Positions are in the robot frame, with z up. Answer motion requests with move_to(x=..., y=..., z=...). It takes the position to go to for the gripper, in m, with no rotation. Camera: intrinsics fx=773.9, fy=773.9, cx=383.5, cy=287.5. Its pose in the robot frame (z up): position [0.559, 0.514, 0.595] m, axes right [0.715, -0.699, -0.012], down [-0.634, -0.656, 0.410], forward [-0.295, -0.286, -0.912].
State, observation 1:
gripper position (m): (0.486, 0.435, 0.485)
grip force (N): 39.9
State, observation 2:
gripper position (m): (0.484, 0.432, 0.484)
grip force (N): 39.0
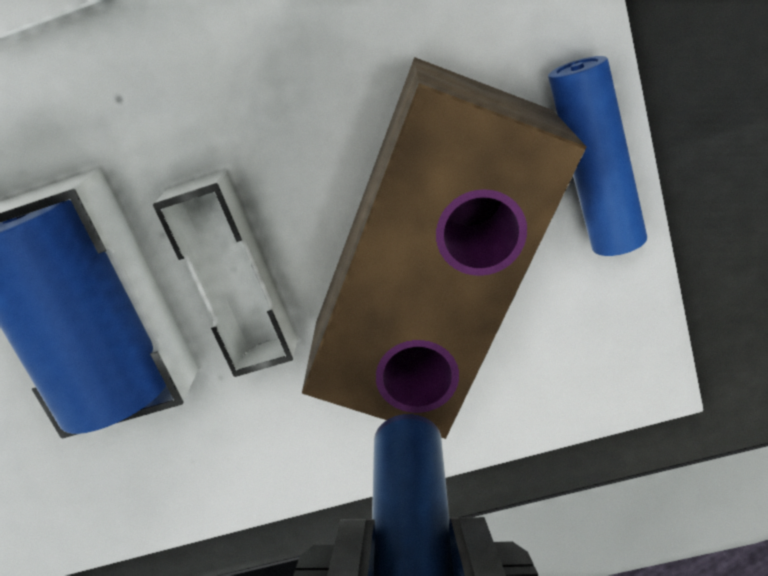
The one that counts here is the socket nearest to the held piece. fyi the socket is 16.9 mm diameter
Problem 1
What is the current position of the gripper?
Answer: (0.484, 0.432, 0.484)
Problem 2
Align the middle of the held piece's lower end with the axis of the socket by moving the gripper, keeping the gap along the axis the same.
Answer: move_to(x=0.493, y=0.438, z=0.484)
